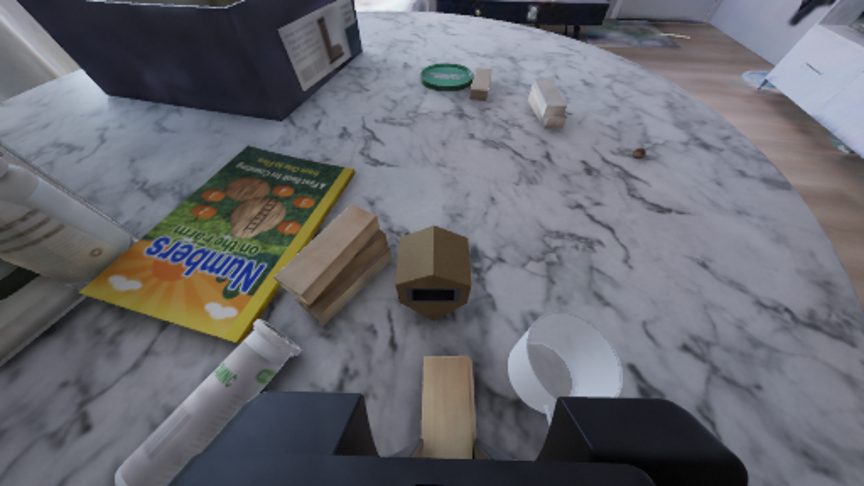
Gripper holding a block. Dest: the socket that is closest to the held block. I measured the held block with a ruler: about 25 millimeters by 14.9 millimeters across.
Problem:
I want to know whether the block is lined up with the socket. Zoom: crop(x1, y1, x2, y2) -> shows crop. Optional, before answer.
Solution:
crop(360, 220, 620, 480)
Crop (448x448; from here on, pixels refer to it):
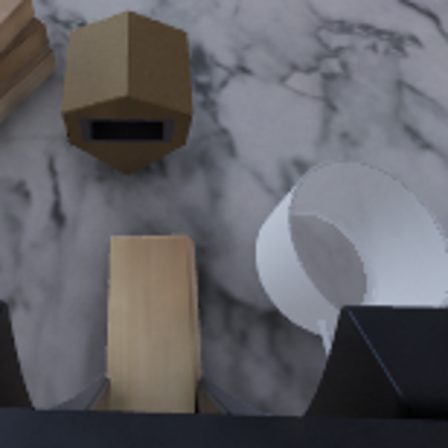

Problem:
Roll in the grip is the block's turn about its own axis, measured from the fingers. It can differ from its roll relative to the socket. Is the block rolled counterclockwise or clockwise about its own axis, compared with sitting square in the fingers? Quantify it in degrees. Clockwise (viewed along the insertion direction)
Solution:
counterclockwise, 13.3 deg

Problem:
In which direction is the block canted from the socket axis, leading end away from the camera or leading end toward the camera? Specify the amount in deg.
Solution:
toward, 4.5 deg

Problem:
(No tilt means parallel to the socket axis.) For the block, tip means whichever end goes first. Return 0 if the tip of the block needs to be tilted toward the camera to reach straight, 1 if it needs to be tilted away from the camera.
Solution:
1

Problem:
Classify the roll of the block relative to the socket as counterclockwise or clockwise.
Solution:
counterclockwise

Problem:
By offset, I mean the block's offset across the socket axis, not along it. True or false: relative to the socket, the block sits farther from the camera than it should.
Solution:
True

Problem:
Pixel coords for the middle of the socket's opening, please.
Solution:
x=127, y=131

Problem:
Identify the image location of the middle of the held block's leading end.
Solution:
x=153, y=239

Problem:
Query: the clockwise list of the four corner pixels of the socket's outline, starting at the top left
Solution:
x=88, y=120, x=166, y=121, x=163, y=140, x=91, y=139

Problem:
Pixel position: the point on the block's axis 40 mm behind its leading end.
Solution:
x=155, y=392

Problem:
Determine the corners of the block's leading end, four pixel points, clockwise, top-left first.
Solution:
x=110, y=236, x=187, y=234, x=194, y=241, x=122, y=243

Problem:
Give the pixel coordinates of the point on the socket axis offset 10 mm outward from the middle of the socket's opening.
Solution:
x=127, y=158

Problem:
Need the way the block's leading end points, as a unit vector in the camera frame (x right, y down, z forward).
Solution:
[0.02, -0.85, 0.52]

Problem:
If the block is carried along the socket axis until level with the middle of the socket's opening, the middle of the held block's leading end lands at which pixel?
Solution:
x=151, y=145
